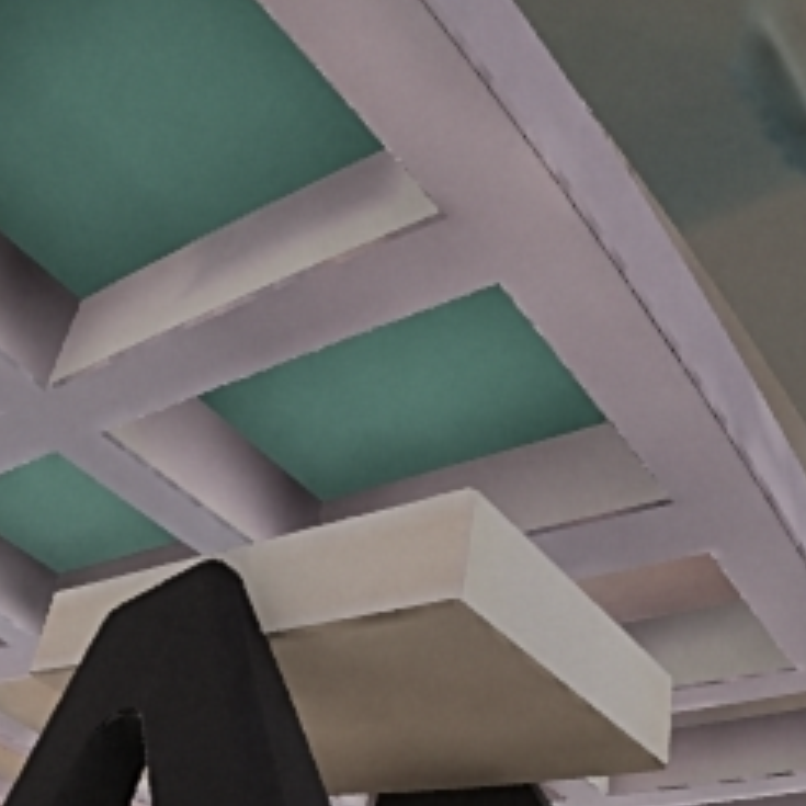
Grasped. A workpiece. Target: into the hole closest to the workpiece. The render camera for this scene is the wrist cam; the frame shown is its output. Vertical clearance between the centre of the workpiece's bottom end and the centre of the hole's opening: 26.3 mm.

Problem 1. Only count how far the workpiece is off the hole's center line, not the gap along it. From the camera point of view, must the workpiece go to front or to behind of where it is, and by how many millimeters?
To behind, 8 mm

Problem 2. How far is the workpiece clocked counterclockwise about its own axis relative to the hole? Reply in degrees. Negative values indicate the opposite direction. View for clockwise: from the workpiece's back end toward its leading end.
1

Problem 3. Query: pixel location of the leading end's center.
(353,636)

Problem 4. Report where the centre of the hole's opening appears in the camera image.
(381,465)

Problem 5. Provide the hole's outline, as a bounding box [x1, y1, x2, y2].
[102, 280, 671, 584]

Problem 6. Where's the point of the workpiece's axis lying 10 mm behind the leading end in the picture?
(335,729)

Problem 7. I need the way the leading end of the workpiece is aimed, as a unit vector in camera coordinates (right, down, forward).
[0.16, -0.82, 0.55]

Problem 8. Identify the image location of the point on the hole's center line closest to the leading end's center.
(347,668)

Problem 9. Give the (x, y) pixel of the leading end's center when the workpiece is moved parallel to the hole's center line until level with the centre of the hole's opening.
(389,425)

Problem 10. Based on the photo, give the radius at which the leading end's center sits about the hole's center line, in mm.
8 mm
